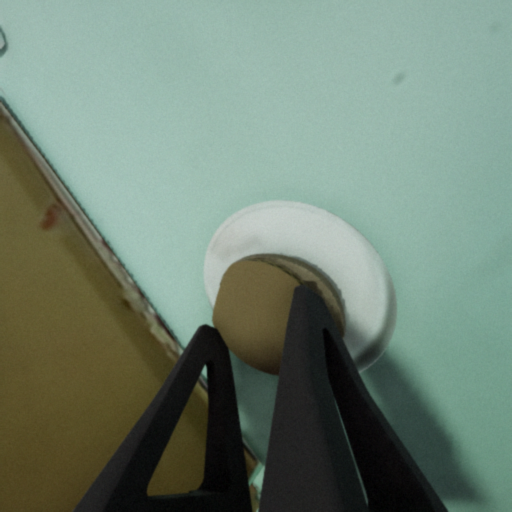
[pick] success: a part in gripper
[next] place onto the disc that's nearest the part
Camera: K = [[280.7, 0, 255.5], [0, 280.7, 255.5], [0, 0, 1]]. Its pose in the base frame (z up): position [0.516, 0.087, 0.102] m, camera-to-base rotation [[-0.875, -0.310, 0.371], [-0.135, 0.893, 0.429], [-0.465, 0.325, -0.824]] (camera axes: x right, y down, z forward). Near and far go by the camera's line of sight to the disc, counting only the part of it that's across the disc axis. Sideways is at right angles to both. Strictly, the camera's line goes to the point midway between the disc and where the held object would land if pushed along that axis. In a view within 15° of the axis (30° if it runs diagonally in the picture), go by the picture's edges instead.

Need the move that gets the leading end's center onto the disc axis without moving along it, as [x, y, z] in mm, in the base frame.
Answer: [-4.2, -1.8, 0.0]
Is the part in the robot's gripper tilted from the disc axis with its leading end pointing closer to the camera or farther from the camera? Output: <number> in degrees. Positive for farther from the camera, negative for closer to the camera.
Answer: -1
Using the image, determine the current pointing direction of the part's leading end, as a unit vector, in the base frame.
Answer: [-0.01, -0.02, -1.00]
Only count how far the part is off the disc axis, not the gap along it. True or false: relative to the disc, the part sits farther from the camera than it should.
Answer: True
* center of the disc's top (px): x=274, y=316
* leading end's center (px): x=263, y=317
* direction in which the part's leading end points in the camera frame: [0.47, -0.34, 0.81]
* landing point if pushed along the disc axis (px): x=264, y=316
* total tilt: 1 deg
